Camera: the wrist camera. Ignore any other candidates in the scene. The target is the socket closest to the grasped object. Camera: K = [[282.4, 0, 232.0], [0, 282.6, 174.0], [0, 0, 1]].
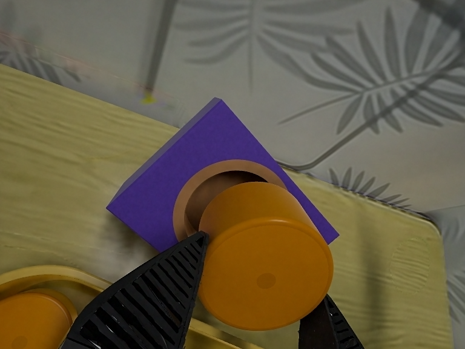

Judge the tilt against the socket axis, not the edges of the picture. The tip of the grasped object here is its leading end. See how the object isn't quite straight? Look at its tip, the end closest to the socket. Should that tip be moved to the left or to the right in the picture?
Left

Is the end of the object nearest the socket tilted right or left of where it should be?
right

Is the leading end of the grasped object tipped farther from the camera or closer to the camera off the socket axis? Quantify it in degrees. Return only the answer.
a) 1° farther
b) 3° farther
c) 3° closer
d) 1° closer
c

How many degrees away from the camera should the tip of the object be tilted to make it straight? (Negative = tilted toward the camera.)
3°

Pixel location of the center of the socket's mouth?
[234, 218]

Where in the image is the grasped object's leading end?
[252, 229]

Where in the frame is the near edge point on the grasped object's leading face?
[234, 184]

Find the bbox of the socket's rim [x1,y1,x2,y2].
[184, 170, 282, 261]

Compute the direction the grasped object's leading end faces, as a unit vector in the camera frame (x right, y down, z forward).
[-0.08, -0.35, 0.93]

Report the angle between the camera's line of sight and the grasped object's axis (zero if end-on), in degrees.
33

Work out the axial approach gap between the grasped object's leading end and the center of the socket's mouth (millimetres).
19.6

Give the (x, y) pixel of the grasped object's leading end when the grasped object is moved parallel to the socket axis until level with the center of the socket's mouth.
[245, 213]
